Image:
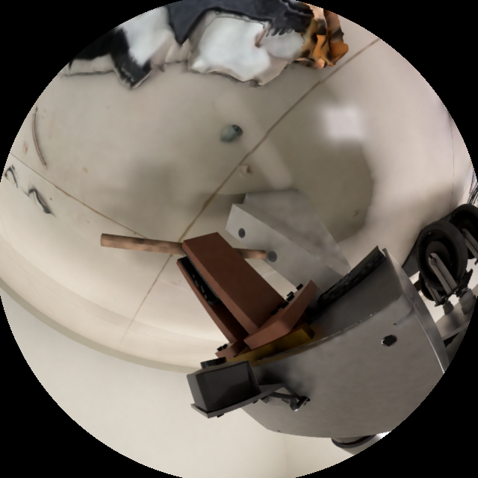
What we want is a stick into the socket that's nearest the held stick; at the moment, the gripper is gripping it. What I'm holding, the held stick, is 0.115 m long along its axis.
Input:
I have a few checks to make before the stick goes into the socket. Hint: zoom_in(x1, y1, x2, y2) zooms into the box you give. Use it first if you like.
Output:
zoom_in(210, 210, 310, 310)
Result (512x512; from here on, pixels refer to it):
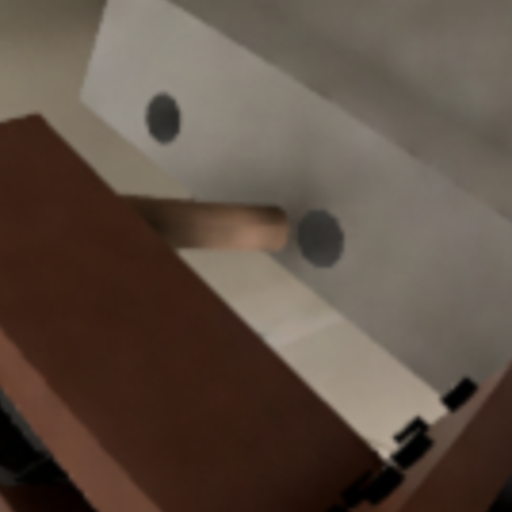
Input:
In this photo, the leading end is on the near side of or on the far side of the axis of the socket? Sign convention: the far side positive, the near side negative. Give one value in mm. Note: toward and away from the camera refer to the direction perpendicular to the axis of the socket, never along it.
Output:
6.0
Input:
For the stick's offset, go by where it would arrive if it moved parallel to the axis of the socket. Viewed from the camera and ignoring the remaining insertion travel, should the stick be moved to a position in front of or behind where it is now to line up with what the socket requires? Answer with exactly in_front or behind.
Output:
in_front
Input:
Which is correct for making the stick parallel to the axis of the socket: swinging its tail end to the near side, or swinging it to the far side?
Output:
Near side
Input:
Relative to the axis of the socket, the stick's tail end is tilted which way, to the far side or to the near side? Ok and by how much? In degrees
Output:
Far side, 8°
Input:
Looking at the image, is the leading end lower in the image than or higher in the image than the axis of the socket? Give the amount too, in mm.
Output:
Higher, 3.3 mm
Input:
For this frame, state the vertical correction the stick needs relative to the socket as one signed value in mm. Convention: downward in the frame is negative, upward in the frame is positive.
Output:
-3.3 mm
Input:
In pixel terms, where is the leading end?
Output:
(275,227)
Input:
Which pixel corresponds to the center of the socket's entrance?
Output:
(320,238)
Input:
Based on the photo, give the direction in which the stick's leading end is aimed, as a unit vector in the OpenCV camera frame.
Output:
[0.85, 0.10, 0.52]
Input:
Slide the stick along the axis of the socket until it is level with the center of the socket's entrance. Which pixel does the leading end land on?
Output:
(286,225)
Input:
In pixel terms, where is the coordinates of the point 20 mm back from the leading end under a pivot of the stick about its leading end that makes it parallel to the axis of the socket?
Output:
(184,248)
